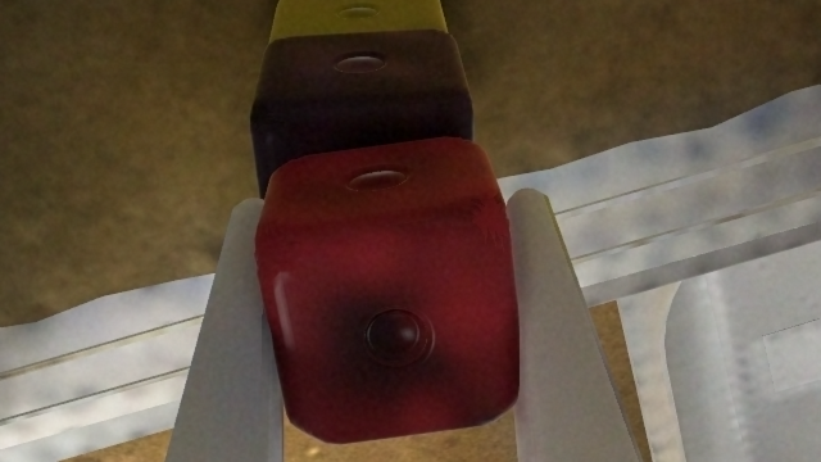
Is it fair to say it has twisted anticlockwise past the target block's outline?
Yes
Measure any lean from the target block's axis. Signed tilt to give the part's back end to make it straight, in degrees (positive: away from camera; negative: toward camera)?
+7°
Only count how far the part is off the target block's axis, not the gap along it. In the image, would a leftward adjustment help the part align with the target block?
Yes
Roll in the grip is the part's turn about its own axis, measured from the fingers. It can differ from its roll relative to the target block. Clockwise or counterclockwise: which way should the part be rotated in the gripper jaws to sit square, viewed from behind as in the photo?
Clockwise
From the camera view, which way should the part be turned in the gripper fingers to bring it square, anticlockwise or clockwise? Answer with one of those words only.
clockwise
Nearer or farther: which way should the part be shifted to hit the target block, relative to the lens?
Nearer
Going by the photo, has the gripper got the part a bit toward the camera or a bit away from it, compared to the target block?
A bit away from the camera, 3.8 mm.
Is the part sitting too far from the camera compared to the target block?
Yes
